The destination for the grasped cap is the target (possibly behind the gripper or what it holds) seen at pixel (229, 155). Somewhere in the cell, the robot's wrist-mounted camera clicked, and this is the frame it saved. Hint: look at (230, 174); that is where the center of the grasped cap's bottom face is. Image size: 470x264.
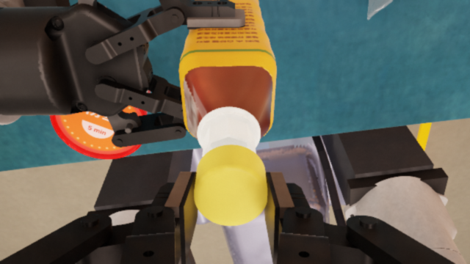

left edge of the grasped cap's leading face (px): (196, 175)
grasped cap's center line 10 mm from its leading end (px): (230, 187)
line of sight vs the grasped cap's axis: 33°
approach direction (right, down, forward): [-0.02, -0.58, 0.81]
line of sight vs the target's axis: 39°
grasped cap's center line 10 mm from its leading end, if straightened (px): (231, 190)
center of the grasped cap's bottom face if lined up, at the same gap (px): (229, 174)
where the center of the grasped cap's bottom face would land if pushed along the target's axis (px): (230, 155)

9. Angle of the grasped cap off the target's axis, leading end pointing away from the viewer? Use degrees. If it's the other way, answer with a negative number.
+9
